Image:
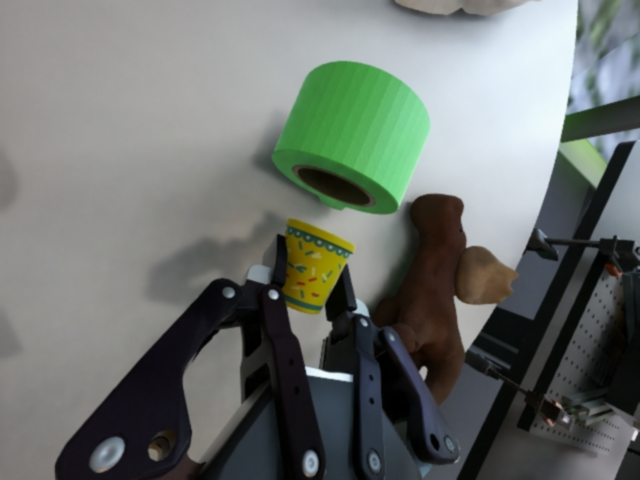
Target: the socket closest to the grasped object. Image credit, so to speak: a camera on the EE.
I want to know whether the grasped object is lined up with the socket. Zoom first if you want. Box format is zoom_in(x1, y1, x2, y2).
zoom_in(230, 140, 430, 340)
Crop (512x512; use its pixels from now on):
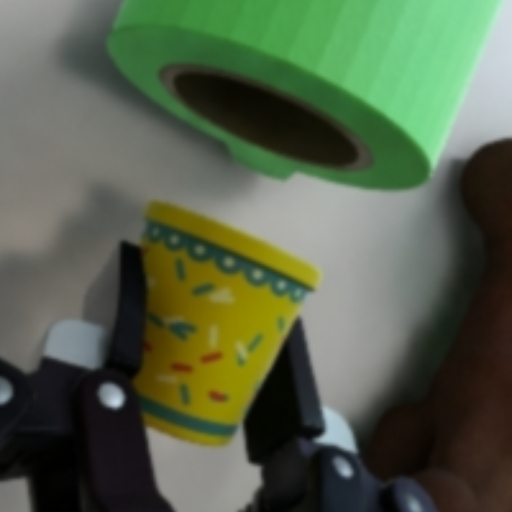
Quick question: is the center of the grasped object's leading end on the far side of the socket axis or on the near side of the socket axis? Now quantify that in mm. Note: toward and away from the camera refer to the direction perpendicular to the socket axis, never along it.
Unclear from this view: probably between 1.0 mm to the near side and 10.0 mm to the far side. I'd look again from closer, or from another side.
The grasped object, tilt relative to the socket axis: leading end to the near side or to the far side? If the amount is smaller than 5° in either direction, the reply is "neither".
neither
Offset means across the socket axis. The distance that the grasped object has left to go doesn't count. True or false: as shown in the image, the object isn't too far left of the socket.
True
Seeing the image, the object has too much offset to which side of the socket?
The right
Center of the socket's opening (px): [264, 123]
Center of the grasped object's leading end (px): [235, 237]
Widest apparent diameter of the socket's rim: 201 px
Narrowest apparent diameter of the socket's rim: 53 px
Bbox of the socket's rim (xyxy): [173, 72, 358, 165]
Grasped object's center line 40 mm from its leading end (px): [173, 384]
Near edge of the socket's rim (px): [275, 93]
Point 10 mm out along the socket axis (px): [248, 160]
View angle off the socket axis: 75.1°
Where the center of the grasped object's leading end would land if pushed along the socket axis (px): [279, 134]
